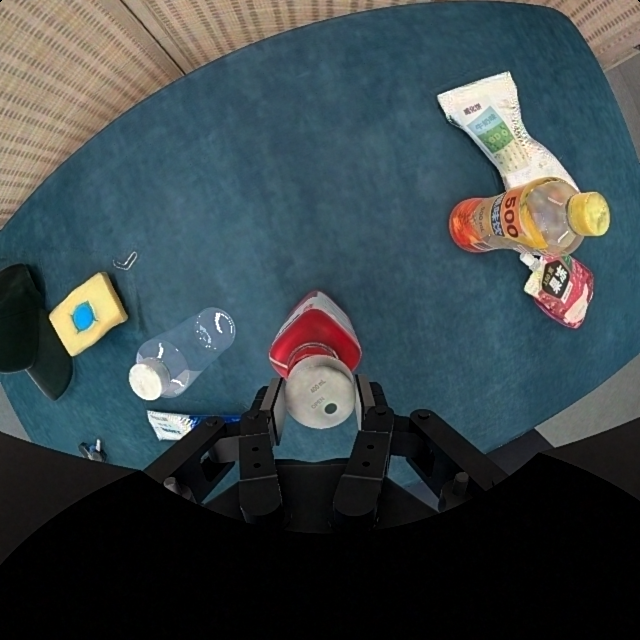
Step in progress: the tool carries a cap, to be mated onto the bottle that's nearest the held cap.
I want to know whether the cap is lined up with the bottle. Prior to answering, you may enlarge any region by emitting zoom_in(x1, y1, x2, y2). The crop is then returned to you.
zoom_in(250, 300, 380, 430)
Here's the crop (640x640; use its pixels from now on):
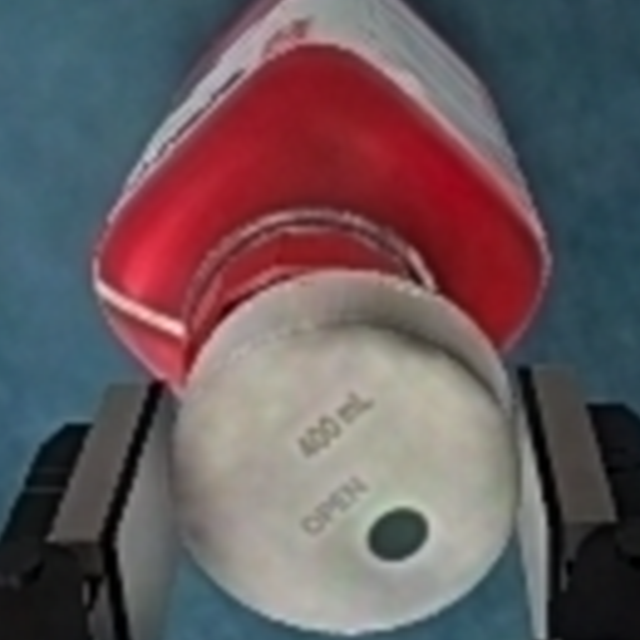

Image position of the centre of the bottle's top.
(310, 385)

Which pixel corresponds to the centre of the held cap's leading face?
(348, 423)

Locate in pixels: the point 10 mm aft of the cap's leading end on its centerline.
(346, 459)

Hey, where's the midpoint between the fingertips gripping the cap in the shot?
(345, 468)

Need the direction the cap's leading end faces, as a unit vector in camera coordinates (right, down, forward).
[0.03, -0.23, 0.97]

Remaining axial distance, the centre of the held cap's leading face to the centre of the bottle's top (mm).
17.8 mm

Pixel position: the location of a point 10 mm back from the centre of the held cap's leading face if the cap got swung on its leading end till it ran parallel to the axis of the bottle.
(348, 459)

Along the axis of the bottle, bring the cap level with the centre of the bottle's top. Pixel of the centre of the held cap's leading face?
(349, 366)

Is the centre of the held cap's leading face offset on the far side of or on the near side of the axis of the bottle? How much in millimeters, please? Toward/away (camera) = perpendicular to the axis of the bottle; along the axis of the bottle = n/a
near side, 2.9 mm
